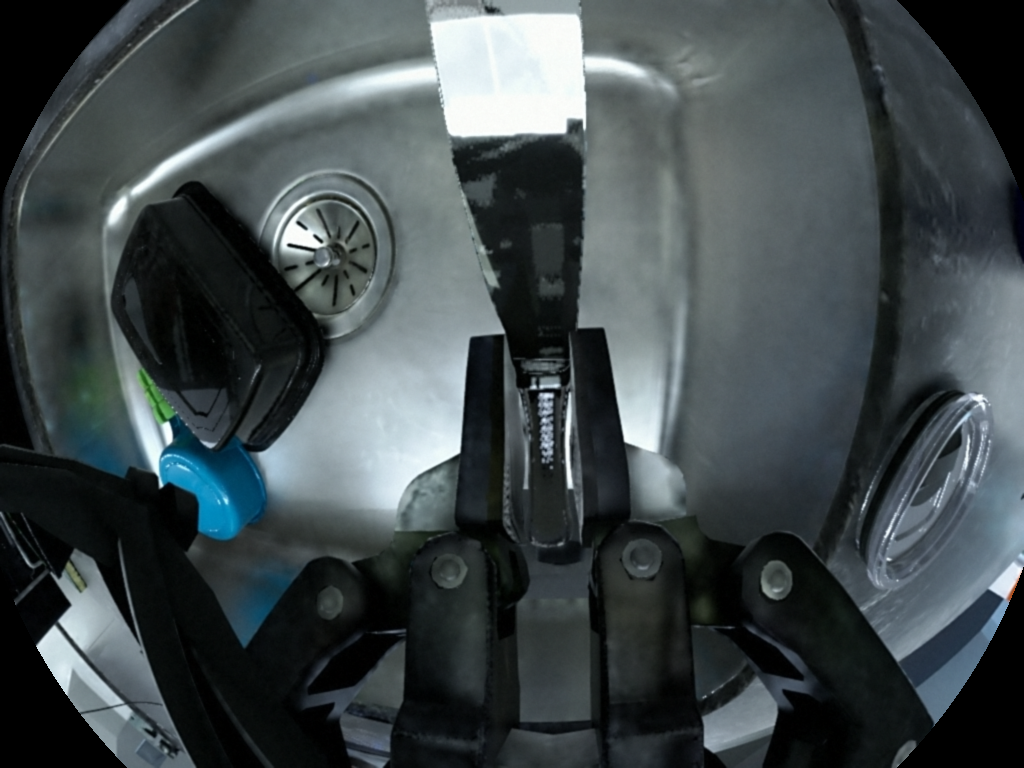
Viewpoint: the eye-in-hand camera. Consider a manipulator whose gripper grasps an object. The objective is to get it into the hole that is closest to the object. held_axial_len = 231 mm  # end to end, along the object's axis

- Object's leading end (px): [549, 539]
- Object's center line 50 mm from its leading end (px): [548, 495]
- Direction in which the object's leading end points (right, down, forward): [0.09, 0.67, 0.74]
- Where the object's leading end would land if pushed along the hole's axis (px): [548, 545]
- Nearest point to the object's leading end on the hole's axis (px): [562, 547]
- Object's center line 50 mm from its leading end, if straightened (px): [551, 489]

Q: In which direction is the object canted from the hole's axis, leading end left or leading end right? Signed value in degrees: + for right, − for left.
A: +1

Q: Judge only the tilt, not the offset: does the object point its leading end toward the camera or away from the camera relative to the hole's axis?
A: Away

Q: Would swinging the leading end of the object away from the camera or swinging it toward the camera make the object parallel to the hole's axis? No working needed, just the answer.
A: Toward

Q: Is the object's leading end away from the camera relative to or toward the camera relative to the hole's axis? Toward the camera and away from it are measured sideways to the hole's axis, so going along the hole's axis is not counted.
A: Away

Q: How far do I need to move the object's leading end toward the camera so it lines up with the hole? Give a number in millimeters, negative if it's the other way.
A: +3
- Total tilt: 3 degrees
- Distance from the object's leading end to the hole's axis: 7 mm
